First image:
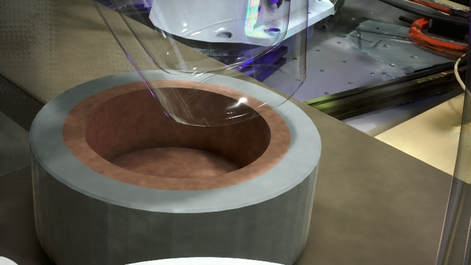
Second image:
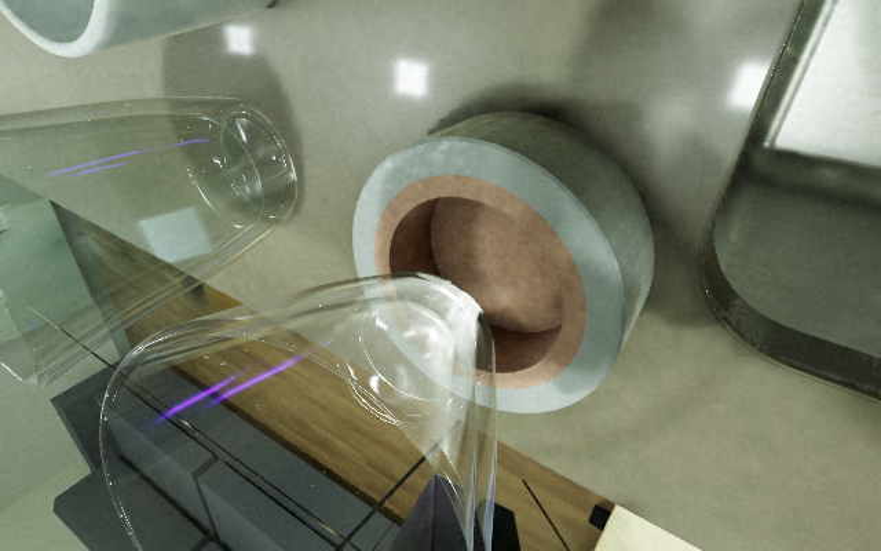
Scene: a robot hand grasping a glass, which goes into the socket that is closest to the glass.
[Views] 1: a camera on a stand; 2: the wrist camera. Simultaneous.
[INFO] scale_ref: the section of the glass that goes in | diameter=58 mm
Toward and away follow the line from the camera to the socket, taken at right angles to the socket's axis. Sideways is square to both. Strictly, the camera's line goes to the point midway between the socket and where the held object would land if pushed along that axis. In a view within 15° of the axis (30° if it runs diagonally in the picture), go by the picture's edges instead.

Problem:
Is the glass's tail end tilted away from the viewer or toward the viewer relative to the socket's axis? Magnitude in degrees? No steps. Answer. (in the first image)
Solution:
0 degrees
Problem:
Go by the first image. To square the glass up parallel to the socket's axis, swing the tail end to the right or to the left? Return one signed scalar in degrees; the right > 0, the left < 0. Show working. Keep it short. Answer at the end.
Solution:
Leading end at (234, 92)
20 mm back along its center line: (219, 35)
If it were straight, that would be at (239, 33)
The difference has a component of 20.1 px to the left
At about 3.25 px/mm, that's 20.1 / 3.25 = 6.2 mm
Its tail end leans asin(6.2 / 20) = 18° that way, so its leading end points to the right
So: 18
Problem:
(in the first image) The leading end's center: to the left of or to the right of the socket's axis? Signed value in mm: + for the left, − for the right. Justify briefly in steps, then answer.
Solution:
Leading end at (234, 92), socket at (178, 127)
Gap along the axis ≈ 11.5 mm
Pushed straight in, it lands at (232, 123)
Its miss has a component of 53.7 px to the right
Scale that way ≈ 3.09 px/mm
Offset = 53.7 / 3.09 = 17.4 mm
So: -17.4
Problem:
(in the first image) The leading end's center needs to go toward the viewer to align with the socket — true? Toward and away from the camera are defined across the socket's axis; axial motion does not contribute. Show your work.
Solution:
The first image: leading end at (234, 92), socket at (178, 127)
The second image: leading end at (421, 340), socket at (467, 291)
Let g be the gap along the axis, d the offset away from the first image's camera, and s the offset to the right in the first image
s ≈ 17.4 mm
In the first image it looks 12.2 mm out along the axis: 0.88 g + 0.48 d - 0.02 s = 12.2
In the second image it looks 1.3 mm across the axis (down is positive): 0.98 d - 0.21 s = 1.3
Solving: g = 11.5 mm, d = 5.1 mm
So: Yes
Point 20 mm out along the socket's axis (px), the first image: (180, 70)
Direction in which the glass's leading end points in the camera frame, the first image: [0.23, 0.85, 0.47]
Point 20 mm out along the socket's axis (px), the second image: (431, 325)
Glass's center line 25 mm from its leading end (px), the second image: (388, 381)
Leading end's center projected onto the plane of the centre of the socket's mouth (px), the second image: (441, 321)
